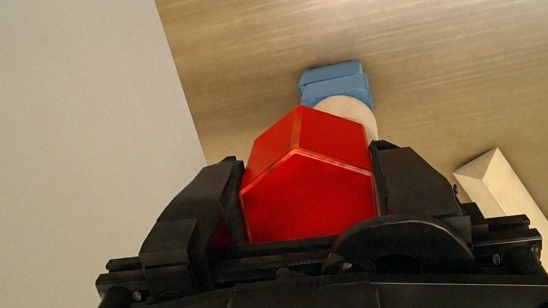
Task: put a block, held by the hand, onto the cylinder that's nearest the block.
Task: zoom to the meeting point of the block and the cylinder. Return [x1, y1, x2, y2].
[220, 40, 450, 270]
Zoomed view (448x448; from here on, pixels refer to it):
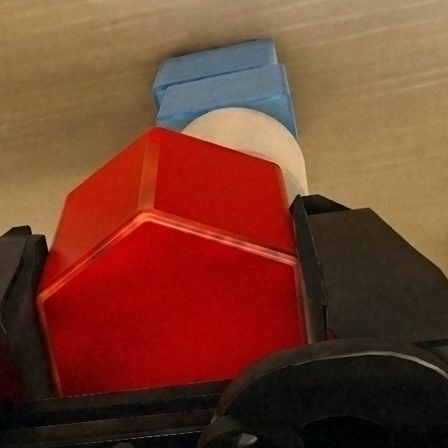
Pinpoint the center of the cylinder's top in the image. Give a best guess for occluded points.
(232, 223)
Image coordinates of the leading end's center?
(179, 236)
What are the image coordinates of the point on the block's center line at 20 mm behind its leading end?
(176, 285)
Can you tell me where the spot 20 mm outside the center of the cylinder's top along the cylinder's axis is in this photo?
(228, 268)
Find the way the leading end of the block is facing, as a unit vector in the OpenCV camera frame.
[0.09, -0.38, 0.92]
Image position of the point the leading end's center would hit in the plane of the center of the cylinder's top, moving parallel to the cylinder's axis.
(184, 212)
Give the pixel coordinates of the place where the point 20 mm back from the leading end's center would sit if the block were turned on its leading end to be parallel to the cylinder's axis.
(169, 285)
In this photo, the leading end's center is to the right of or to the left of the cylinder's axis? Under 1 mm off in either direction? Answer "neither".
Left
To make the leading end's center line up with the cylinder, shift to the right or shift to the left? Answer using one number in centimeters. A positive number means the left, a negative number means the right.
-0.9
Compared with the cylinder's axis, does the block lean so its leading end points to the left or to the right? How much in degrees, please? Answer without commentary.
3° left
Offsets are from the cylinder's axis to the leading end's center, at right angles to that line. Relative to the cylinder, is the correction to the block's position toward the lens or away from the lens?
Away from the lens
